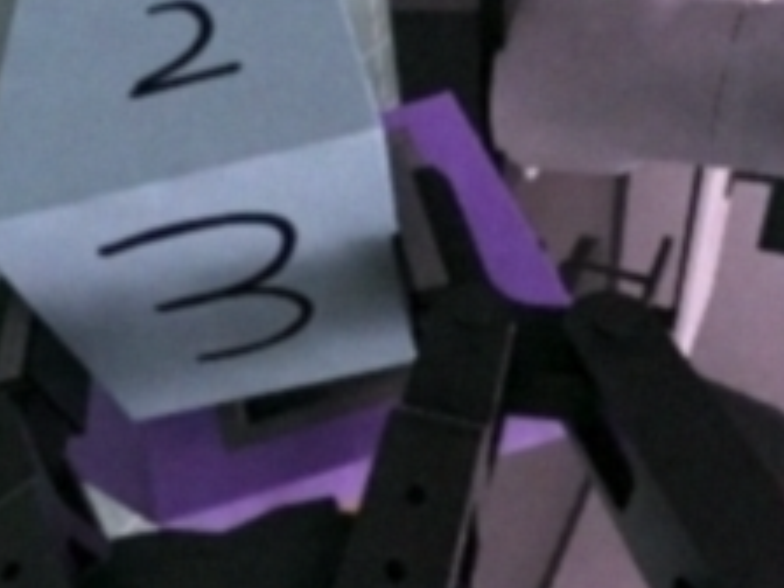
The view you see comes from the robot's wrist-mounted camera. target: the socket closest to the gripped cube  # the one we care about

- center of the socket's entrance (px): [326, 270]
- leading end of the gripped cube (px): [256, 269]
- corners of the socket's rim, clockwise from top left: [190, 210], [396, 142], [493, 345], [240, 426]
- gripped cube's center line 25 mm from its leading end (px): [230, 204]
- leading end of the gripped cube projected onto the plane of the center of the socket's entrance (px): [273, 309]
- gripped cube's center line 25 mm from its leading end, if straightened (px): [233, 212]
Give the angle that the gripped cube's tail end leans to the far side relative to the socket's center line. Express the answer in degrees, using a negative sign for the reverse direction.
6
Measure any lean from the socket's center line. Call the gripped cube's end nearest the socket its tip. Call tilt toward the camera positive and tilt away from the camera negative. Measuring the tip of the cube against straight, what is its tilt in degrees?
+6°
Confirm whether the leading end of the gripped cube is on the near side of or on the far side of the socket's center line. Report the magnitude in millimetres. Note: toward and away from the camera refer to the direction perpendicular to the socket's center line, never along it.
6.5 mm to the near side
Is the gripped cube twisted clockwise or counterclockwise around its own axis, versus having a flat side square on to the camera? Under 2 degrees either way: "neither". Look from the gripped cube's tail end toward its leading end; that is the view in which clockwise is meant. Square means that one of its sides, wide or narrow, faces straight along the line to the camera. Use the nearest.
clockwise
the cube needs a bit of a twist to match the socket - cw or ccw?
ccw
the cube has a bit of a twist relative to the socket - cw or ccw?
cw
